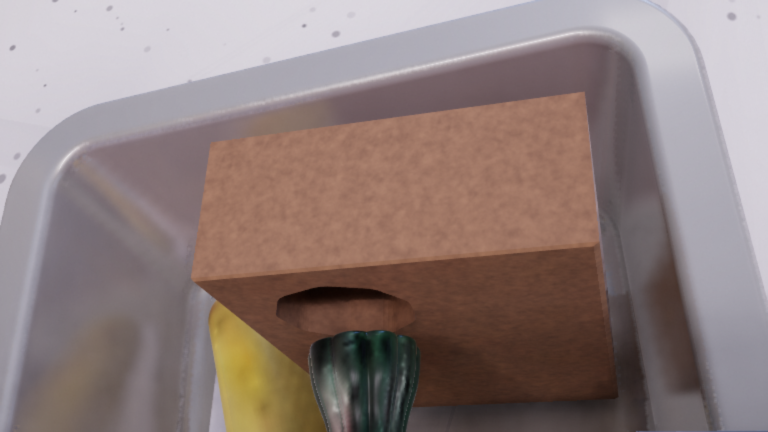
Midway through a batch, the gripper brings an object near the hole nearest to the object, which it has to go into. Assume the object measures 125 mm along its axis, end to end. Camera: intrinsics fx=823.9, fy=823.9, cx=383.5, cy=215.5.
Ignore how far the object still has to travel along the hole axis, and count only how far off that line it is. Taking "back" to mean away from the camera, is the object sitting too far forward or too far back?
too far back
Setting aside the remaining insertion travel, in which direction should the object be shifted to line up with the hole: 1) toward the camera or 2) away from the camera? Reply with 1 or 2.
1
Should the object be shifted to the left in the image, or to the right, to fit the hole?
It should be shifted to the left.
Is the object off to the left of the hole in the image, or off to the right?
It's off to the right.
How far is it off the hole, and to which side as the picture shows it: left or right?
4.4 mm to the right
